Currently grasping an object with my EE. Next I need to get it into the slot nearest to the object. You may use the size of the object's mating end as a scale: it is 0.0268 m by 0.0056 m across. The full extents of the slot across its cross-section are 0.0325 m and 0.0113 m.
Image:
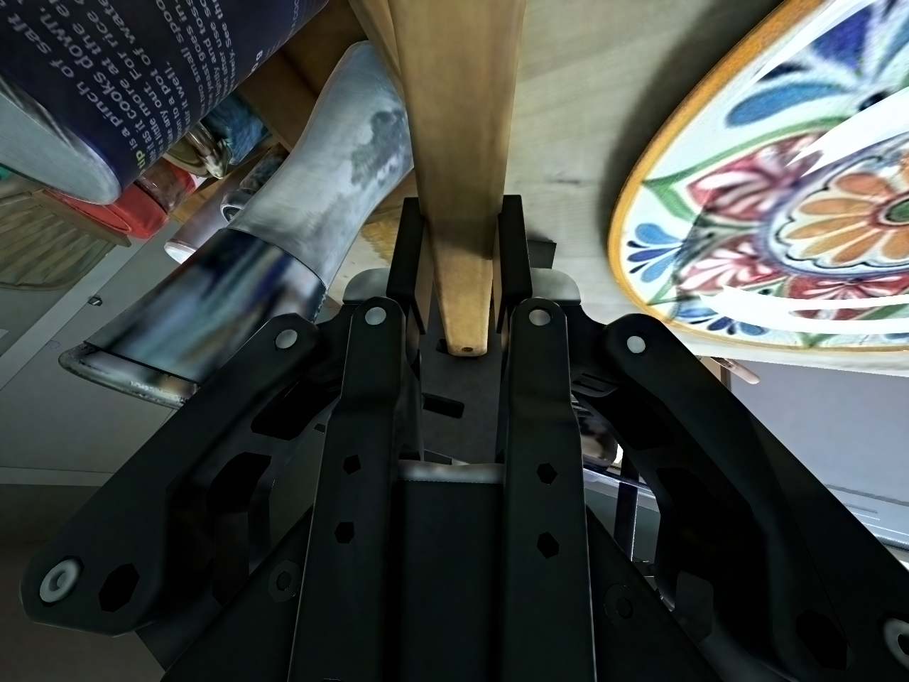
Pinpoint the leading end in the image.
(467, 352)

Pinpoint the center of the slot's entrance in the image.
(457, 349)

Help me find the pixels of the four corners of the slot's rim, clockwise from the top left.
(439, 337), (480, 346), (477, 360), (434, 351)

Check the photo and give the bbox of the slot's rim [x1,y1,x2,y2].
[434, 337, 480, 360]

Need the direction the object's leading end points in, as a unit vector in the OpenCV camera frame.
[0.05, 0.37, 0.93]

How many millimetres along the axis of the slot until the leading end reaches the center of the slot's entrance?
2.2 mm

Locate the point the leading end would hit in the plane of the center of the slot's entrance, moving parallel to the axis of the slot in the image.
(467, 353)

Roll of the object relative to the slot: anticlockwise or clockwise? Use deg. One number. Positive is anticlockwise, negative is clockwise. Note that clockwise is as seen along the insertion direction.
16

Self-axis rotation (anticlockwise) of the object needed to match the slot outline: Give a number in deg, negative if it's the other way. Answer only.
-16

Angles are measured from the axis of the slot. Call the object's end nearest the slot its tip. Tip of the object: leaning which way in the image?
Left

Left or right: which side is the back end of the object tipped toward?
Right

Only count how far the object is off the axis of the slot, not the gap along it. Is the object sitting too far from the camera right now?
No

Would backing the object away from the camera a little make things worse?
No

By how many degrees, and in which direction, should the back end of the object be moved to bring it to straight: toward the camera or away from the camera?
5°, away from the camera

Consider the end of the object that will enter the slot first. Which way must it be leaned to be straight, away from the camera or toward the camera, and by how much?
Toward the camera, 5°

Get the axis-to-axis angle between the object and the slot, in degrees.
6°
